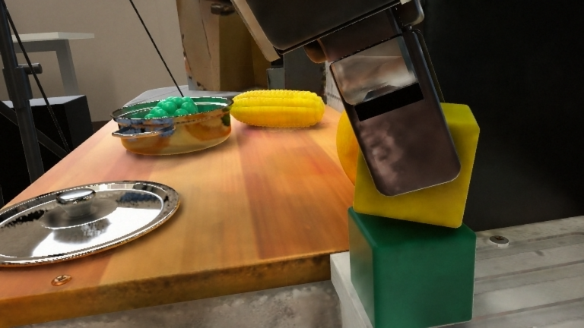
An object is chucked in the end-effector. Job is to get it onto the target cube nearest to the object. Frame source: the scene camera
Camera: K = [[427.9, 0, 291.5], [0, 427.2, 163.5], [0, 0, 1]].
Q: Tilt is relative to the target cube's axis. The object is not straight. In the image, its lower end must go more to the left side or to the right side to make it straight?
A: right
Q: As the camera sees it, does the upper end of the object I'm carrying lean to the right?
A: Yes
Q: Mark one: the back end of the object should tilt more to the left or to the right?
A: left
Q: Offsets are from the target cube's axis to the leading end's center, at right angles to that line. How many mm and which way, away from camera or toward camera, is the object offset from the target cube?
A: 5 mm away from the camera.
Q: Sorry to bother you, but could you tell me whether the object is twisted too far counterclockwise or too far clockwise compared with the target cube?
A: Clockwise
